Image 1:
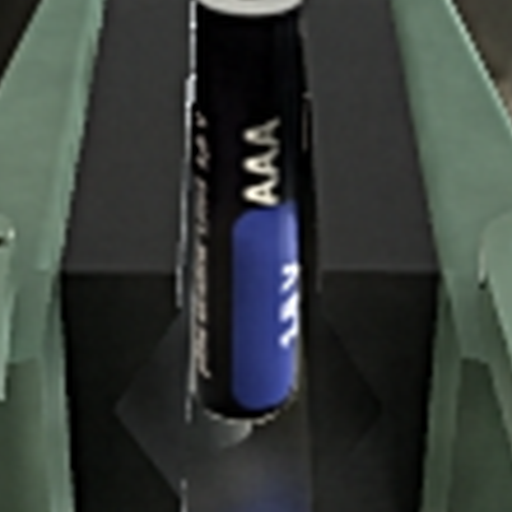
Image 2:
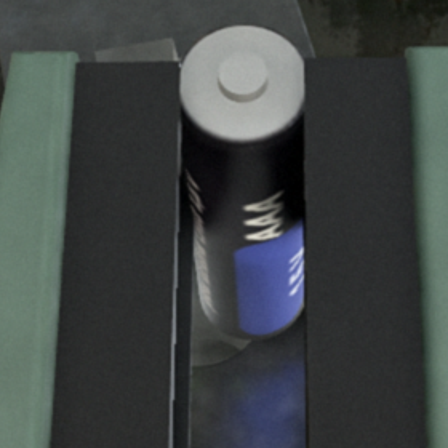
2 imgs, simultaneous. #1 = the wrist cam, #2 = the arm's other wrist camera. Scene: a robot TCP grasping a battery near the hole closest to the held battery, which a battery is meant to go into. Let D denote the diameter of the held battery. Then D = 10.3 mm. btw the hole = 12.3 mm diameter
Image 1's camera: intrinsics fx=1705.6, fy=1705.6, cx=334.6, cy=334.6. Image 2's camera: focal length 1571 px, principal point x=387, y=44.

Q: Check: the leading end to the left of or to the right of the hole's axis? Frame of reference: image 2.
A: right
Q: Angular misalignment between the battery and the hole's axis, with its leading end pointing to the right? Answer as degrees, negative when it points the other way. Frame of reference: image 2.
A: 1
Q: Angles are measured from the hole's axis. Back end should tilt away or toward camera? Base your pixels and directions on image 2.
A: away
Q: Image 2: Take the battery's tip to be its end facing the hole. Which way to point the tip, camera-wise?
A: Toward the camera.
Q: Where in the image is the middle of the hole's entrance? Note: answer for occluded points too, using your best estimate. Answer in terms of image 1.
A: x=190, y=423
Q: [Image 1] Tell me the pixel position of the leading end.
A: x=243, y=397
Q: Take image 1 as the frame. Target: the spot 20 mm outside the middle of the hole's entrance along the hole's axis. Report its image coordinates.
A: x=194, y=237
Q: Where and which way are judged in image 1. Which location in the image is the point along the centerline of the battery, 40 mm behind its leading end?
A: x=248, y=25
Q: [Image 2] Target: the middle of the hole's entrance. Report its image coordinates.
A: x=199, y=308
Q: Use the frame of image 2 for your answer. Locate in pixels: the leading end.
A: x=253, y=292
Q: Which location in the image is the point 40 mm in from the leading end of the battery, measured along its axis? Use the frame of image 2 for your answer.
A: x=244, y=101
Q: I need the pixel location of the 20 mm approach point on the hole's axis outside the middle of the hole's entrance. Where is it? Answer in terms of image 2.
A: x=194, y=194
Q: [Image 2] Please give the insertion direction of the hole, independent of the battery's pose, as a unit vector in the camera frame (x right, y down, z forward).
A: [-0.07, 0.63, 0.77]
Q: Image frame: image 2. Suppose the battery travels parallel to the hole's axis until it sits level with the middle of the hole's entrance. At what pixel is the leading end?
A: x=253, y=308
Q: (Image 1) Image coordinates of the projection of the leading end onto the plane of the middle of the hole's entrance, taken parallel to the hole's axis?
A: x=243, y=424
